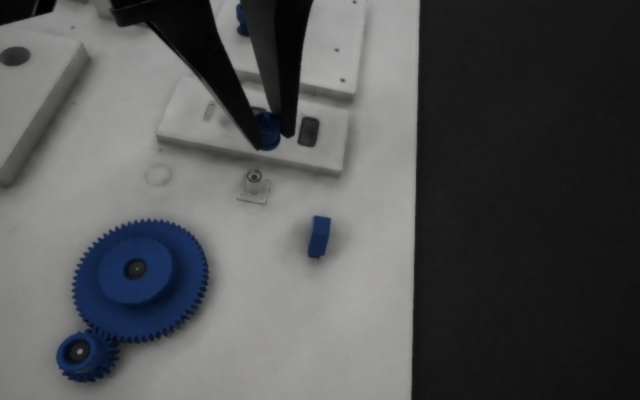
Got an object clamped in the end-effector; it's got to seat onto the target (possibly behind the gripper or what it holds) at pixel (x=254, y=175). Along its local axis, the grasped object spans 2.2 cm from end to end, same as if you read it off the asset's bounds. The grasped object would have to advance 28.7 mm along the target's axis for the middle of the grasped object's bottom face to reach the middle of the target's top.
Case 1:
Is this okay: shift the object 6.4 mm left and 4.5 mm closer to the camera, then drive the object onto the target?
No. Tilt the object's top 6° farther from the camera, pivoting on its leading end. Then make that move, and guide it straight on.
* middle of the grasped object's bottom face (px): (266, 139)
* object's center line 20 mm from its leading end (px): (266, 116)
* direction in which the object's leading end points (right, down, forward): [-0.12, 0.36, 0.92]
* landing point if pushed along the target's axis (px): (265, 169)
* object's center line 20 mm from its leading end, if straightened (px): (267, 113)
